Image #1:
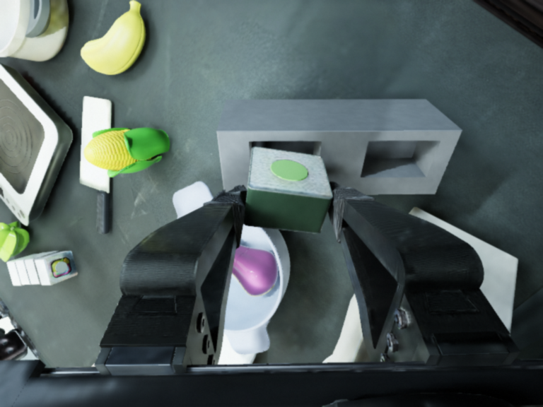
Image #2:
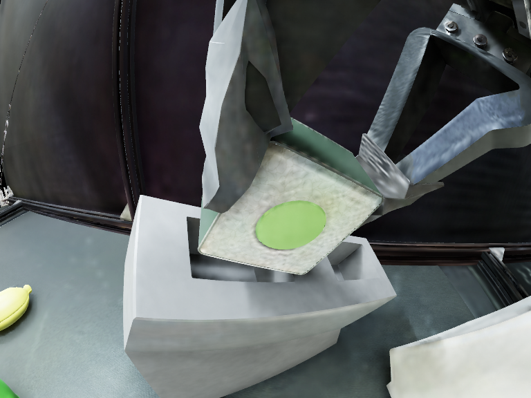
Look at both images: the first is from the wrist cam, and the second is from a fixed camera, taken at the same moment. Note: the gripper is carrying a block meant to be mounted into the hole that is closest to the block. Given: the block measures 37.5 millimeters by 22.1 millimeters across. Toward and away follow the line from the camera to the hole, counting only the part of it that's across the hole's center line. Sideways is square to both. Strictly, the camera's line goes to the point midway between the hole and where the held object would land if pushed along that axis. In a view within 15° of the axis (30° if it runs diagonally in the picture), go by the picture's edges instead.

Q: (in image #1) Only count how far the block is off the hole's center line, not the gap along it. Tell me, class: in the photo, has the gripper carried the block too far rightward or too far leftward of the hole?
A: It has carried it too far leftward.
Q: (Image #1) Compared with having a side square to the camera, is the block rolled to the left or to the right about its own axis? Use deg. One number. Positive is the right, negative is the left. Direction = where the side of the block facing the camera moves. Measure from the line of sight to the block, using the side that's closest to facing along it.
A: 13.4
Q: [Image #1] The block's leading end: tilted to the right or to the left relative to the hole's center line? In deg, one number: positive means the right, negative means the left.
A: 0.6
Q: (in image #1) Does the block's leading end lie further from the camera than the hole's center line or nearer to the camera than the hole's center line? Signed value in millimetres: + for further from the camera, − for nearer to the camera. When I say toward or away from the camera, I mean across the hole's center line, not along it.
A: 0.3
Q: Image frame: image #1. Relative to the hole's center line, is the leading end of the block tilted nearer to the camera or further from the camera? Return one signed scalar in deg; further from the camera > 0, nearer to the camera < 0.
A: 0.8
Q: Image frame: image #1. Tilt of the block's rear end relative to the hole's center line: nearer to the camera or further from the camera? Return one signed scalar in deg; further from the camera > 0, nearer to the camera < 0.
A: -0.8
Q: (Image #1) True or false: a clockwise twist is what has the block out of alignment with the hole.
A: True
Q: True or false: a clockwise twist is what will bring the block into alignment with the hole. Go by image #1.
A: False
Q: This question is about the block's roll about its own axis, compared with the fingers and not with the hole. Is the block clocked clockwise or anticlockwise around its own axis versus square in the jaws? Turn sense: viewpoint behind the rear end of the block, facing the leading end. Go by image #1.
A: clockwise
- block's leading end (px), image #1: (283, 168)
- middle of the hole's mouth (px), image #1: (284, 160)
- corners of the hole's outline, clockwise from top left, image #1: (248, 141), (321, 140), (317, 177), (250, 178)
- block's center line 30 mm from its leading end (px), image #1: (286, 201)
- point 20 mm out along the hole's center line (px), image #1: (286, 180)
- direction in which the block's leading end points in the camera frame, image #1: [0.00, -0.61, 0.79]
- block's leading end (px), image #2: (251, 239)
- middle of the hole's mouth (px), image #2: (242, 251)
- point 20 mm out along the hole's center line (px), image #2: (273, 215)
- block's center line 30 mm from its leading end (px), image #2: (306, 170)
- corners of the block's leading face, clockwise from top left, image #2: (199, 199), (291, 228), (303, 275), (195, 253)
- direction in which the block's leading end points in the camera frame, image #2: [-0.51, 0.68, 0.53]
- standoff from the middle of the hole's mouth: 8.0 mm
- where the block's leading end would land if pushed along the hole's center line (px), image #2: (240, 252)
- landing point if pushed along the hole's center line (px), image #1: (283, 160)
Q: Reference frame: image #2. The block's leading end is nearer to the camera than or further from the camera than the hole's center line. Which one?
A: nearer
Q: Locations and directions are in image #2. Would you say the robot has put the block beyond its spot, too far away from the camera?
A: No
